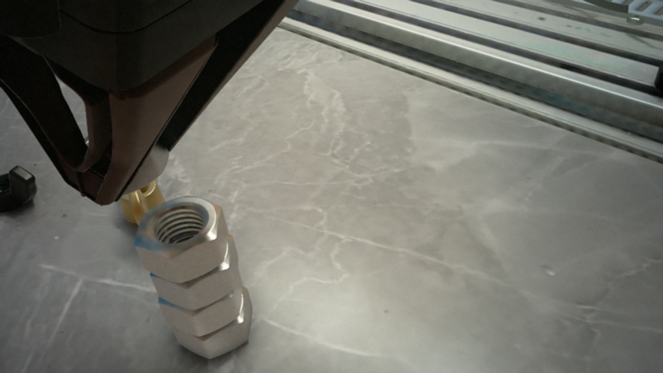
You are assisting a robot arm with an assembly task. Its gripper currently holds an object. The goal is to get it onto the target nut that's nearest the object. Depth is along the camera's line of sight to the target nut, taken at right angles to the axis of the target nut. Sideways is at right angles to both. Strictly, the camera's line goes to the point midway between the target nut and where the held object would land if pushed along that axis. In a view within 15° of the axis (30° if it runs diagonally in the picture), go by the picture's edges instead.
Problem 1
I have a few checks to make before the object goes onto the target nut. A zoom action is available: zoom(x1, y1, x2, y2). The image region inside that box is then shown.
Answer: zoom(0, 70, 270, 340)
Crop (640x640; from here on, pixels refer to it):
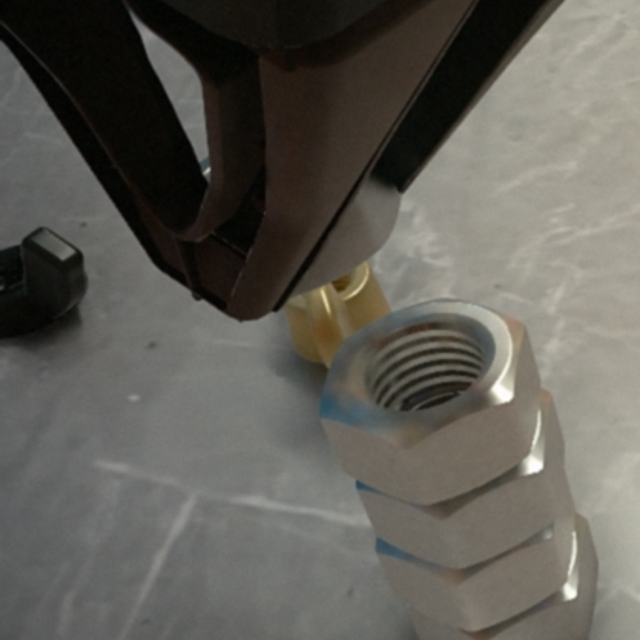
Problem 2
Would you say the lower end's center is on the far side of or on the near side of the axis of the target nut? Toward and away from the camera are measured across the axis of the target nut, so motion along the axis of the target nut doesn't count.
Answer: Far side
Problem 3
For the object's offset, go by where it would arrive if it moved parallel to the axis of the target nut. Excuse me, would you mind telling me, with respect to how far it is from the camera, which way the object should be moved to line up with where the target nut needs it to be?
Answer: Nearer the camera
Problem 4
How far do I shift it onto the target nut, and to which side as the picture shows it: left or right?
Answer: 8.5 mm to the right
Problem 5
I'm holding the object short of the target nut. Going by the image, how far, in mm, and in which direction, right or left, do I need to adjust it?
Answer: 8.5 mm, right
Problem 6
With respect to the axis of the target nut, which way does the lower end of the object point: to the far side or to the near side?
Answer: Near side
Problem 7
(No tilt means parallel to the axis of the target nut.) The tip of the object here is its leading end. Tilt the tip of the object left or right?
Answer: Left
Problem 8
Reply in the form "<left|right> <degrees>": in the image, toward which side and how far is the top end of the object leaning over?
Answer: left 5
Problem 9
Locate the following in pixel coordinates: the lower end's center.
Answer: [305, 248]
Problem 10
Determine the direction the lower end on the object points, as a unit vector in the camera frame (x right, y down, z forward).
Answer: [0.22, 0.80, 0.56]
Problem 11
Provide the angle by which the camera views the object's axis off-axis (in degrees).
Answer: 64°
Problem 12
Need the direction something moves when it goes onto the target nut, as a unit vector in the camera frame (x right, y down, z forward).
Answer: [0.07, 0.77, 0.64]
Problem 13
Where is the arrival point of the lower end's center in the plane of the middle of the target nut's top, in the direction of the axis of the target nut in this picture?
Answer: [330, 312]
